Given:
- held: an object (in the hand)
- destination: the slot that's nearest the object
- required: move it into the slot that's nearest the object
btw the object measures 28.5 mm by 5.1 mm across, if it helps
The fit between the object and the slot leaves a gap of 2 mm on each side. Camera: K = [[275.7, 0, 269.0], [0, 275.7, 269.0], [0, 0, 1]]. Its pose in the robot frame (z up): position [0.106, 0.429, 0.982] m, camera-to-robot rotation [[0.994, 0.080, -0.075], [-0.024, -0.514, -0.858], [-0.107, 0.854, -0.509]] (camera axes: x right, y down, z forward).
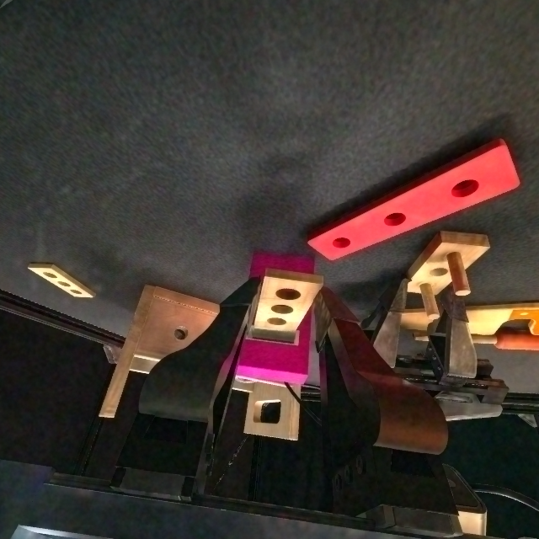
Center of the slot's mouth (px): [271, 334]
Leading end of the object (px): [274, 325]
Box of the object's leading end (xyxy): [253, 319, 295, 331]
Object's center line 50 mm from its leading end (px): [287, 293]
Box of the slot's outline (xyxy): [247, 325, 295, 344]
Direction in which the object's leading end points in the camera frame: [-0.12, 0.52, 0.85]
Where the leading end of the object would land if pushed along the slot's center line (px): [274, 326]

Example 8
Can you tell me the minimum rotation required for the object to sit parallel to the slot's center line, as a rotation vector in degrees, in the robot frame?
[1, 0, 8]

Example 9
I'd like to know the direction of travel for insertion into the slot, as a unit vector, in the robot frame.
[0.00, -1.00, 0.00]

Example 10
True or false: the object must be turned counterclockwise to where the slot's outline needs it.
False

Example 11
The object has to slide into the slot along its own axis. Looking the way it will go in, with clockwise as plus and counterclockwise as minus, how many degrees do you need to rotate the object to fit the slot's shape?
+2.2°

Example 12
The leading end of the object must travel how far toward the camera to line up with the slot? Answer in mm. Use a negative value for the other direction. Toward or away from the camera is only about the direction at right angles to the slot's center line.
6

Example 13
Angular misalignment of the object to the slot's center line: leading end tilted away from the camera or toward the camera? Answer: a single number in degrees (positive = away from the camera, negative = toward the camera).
-0.3

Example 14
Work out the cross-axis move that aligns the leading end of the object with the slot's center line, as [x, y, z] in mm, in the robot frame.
[-1.5, 0.0, 5.9]

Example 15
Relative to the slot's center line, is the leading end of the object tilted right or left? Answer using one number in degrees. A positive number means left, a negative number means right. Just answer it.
8.3
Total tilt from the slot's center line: 8.3°
